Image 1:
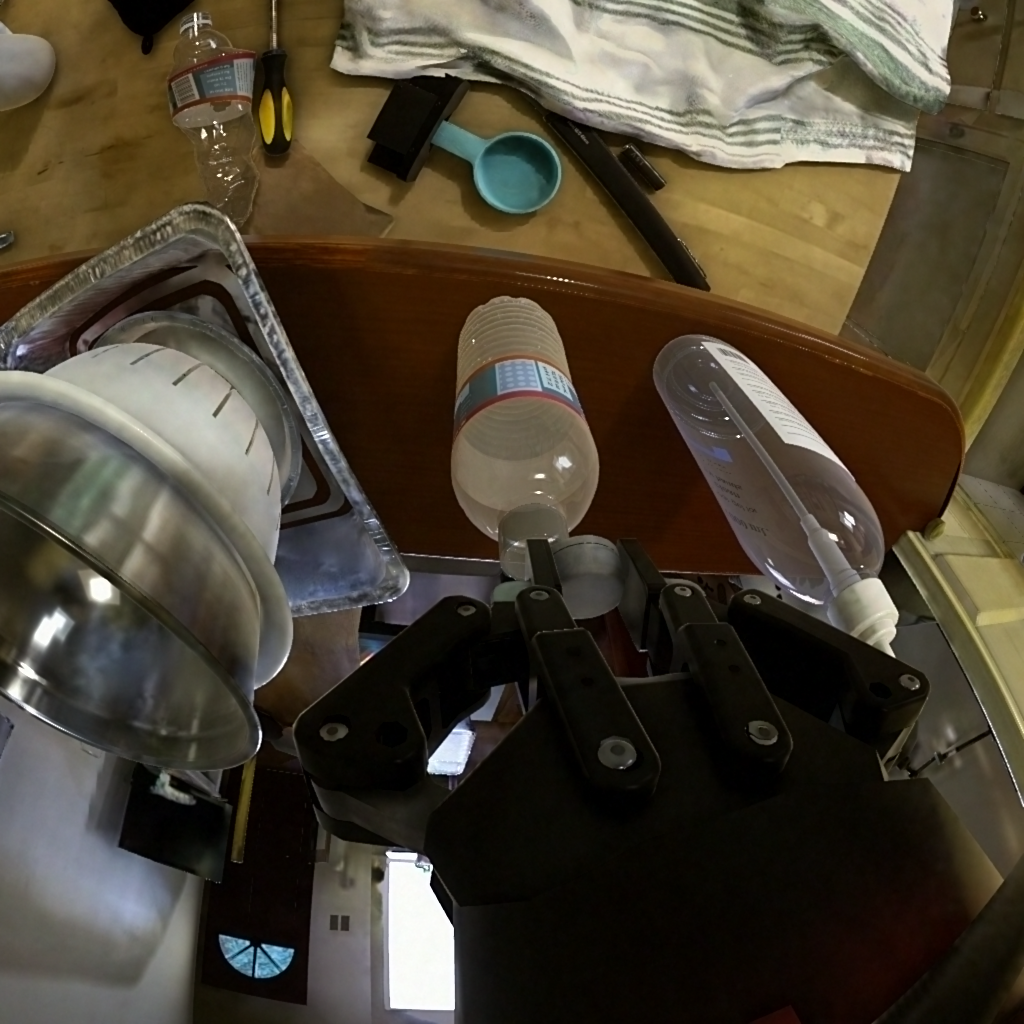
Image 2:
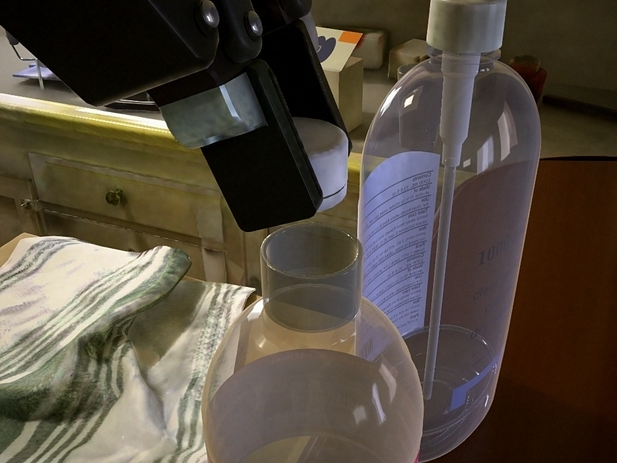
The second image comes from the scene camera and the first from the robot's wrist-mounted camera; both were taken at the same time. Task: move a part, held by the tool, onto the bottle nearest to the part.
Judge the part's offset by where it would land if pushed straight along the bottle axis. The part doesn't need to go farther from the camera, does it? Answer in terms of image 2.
No, it doesn't.
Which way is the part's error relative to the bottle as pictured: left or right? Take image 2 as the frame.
Left
